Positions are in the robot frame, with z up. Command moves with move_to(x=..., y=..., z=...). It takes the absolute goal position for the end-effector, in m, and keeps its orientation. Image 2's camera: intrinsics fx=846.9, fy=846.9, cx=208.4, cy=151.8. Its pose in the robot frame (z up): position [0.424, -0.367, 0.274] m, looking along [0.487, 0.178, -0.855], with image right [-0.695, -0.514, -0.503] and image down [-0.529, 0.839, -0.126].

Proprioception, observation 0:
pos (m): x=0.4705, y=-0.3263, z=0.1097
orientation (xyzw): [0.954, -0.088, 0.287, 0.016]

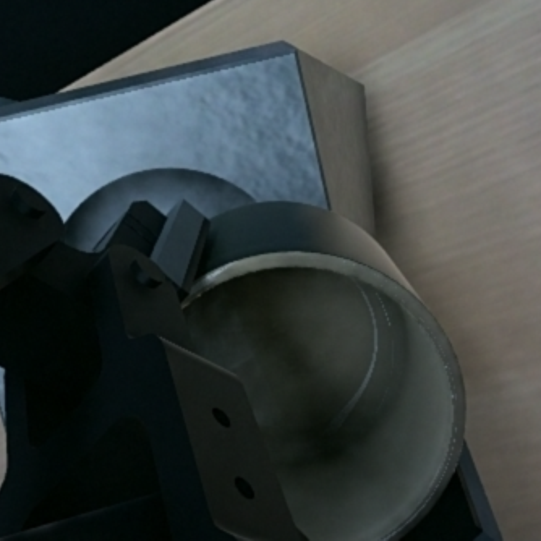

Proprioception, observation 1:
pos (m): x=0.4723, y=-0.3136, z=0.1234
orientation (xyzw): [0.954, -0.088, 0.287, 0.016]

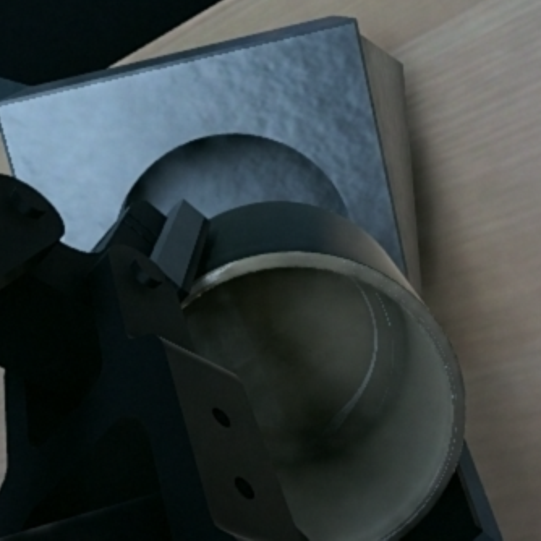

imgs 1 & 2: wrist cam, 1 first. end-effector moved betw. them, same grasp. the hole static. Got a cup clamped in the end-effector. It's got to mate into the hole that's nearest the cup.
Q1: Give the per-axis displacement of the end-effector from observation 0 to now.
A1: x=0.0018, y=0.0127, z=0.0137
